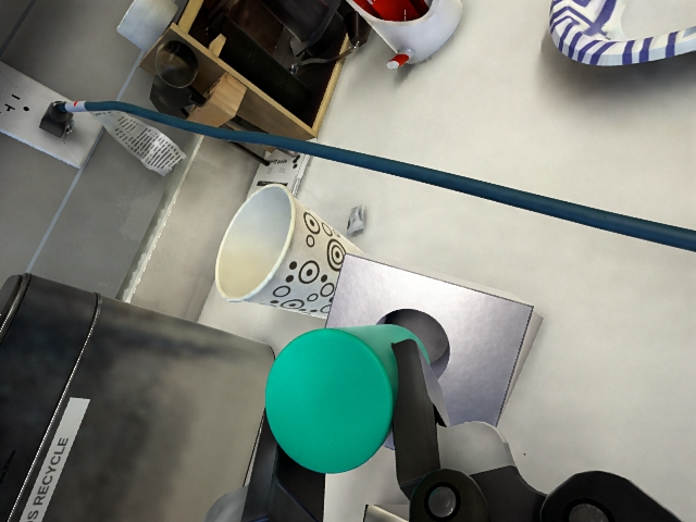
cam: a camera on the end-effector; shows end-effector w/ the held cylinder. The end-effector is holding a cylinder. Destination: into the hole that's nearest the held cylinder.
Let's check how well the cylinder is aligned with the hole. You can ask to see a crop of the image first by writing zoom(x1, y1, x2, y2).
zoom(180, 202, 500, 522)
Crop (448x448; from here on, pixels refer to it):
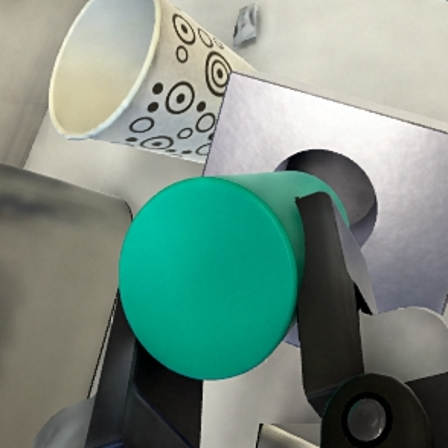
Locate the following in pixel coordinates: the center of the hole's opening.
(319, 205)
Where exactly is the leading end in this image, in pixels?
(291, 230)
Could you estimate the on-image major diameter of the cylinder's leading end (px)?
121 px
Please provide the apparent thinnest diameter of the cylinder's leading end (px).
112 px
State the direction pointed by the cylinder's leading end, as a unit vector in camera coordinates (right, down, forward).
[0.33, 0.14, 0.93]
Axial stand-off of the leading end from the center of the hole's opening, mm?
Can't tell exactly from nearly end-on: about 6 to 24 mm. A side view would help.
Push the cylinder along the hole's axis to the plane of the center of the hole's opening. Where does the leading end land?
(301, 213)
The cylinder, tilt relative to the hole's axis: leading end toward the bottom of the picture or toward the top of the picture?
Down
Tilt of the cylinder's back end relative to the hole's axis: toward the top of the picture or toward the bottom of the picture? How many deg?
Up, 8°
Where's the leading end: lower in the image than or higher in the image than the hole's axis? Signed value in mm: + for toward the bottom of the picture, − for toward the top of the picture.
2.5
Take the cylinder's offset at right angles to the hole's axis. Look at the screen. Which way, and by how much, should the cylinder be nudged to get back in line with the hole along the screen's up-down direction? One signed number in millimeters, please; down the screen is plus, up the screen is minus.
-2.5 mm
